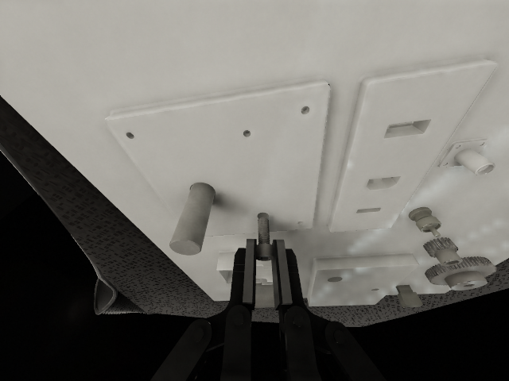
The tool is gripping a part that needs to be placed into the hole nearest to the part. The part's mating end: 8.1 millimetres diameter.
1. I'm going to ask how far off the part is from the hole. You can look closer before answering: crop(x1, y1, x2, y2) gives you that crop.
crop(210, 180, 310, 280)
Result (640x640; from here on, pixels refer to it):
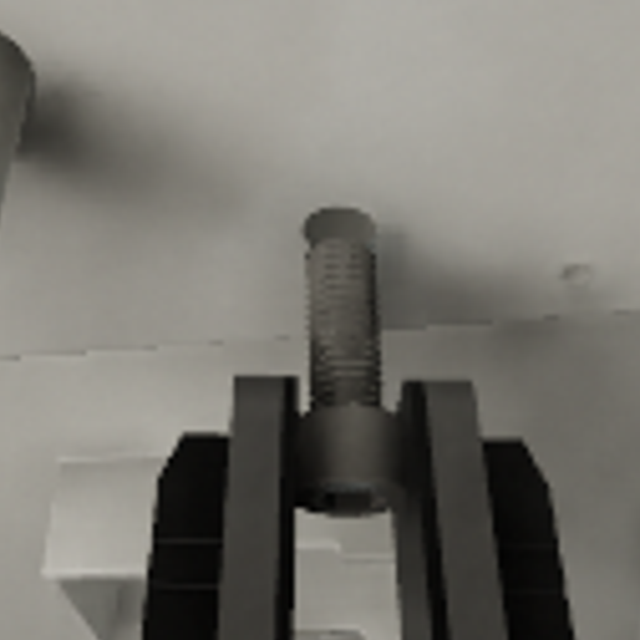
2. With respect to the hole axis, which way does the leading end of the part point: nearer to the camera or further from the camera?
nearer
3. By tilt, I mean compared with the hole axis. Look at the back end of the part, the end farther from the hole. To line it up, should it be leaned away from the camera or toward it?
Toward it
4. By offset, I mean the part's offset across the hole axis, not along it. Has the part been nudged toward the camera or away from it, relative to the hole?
Toward it
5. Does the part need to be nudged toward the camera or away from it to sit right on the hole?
Away from it
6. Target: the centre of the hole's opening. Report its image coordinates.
(339, 230)
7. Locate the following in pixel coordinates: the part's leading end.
(340, 254)
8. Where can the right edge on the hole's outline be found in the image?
(375, 229)
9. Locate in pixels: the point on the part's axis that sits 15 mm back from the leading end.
(345, 377)
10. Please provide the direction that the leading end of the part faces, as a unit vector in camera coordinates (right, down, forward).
[0.00, -0.80, 0.60]
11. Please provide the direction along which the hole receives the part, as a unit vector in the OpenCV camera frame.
[0.01, -0.69, 0.72]
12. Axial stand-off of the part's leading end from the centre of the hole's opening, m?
0.005 m
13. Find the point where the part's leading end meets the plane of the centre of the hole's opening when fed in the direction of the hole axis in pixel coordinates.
(339, 220)
